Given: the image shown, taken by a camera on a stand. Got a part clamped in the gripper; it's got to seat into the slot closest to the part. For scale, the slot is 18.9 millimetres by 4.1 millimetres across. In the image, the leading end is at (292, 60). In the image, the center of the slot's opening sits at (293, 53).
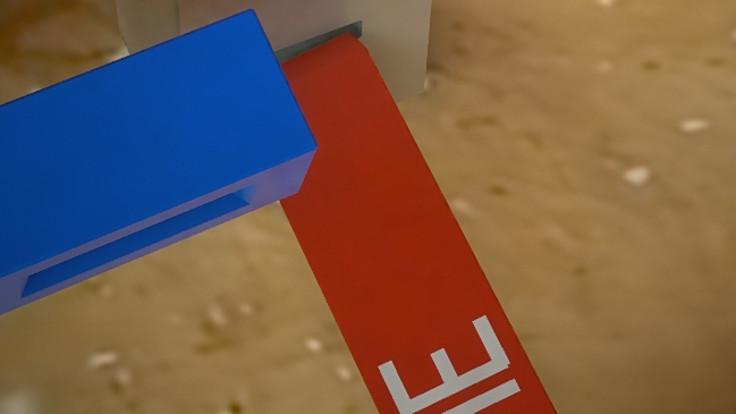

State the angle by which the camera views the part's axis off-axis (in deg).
54
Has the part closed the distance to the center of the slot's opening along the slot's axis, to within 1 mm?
Yes
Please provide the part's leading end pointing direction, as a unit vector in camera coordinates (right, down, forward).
[-0.39, -0.73, 0.56]
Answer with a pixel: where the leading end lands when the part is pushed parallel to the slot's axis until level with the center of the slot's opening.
(289, 56)
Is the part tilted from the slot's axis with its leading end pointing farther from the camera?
Yes
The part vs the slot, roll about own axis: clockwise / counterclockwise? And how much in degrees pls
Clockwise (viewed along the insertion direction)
11° counterclockwise
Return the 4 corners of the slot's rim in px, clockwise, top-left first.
(223, 69), (362, 19), (361, 37), (224, 87)
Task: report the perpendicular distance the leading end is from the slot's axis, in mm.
0.6
